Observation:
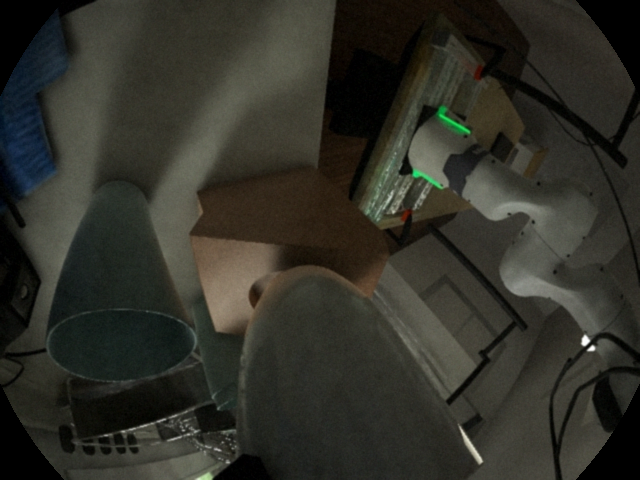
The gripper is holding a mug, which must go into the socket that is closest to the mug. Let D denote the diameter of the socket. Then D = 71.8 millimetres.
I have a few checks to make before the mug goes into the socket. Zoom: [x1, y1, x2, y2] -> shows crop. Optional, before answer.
[130, 110, 500, 480]
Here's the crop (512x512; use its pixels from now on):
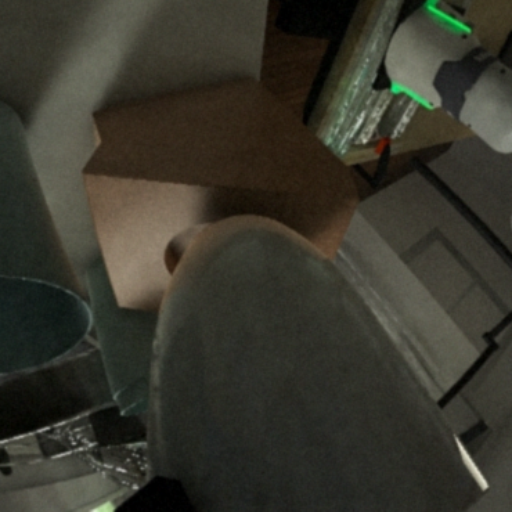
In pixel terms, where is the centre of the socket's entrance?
x=222, y=265
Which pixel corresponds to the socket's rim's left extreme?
x=164, y=261
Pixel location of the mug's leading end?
x=242, y=262
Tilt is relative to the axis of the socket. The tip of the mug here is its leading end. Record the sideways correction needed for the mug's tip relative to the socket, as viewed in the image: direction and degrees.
Right, 9°
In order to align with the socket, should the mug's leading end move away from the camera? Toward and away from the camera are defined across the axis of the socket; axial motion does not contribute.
yes
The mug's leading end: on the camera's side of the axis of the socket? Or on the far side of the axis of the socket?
camera's side
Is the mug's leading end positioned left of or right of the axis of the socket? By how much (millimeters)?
right, 10.9 mm
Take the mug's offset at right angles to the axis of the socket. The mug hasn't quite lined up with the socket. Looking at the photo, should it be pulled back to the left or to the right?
It should be pulled back to the left.
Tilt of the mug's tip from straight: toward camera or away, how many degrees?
Away, 12°
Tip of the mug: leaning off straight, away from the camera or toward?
Away
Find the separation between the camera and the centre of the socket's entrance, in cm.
20.4 cm
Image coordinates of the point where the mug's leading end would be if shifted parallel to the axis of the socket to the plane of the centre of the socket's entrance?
x=242, y=246
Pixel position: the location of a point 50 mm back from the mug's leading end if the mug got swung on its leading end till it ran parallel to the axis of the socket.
x=241, y=345
